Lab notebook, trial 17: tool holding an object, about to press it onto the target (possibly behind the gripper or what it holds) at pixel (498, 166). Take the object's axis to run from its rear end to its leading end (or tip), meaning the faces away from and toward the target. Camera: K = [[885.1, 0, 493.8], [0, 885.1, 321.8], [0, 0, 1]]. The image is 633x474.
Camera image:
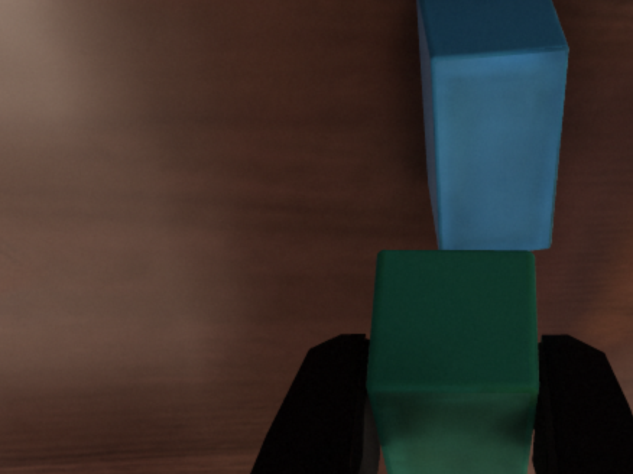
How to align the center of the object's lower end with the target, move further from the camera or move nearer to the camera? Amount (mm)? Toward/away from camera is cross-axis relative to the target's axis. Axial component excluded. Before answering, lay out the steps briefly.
Leading end at [458, 329], target at [498, 166]
Gap along the axis ≈ 34.8 mm
Pushed straight on, it lands at [438, 214]
Its miss has a component of 34.2 px further from the camera
Scale that way ≈ 3.16 px/mm
Offset = 34.2 / 3.16 = 10.8 mm
Answer: nearer, 10.8 mm
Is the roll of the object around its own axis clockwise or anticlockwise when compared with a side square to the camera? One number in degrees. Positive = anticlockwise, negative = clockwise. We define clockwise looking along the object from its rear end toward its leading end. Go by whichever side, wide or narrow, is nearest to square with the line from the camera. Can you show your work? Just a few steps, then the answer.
Across its leading end, its midline runs from [389, 329] to [527, 329]
Square to the camera, that would run from [389, 328] to [526, 330]
So it's rolled about 1° anticlockwise
Answer: 1
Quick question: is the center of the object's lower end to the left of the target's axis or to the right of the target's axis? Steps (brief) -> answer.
Leading end at [458, 329], target at [498, 166]
Gap along the axis ≈ 34.8 mm
Pushed straight on, it lands at [438, 214]
Its miss has a component of 68.8 px to the left
Scale that way ≈ 4.33 px/mm
Offset = 68.8 / 4.33 = 15.9 mm
Answer: left
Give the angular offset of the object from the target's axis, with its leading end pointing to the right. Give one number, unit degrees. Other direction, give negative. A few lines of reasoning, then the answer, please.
Leading end at [458, 329]
20 mm back along its center line: [457, 416]
If it were straight, that would be at [472, 408]
The difference has a component of 17.3 px to the left
At about 5.02 px/mm, that's 17.3 / 5.02 = 3.4 mm
Its rear end leans asin(3.4 / 20) = 10° that way, so its leading end points to the right
Answer: 10
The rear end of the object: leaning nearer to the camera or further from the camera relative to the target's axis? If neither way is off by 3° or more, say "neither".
further
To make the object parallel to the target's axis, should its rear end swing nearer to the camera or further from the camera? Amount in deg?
nearer, 7°
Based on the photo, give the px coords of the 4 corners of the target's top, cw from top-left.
[428, 57], [572, 45], [552, 250], [438, 263]
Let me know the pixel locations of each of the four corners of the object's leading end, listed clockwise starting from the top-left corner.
[375, 246], [535, 247], [520, 392], [400, 391]
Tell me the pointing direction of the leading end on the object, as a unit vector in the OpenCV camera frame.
[-0.01, -0.86, 0.50]
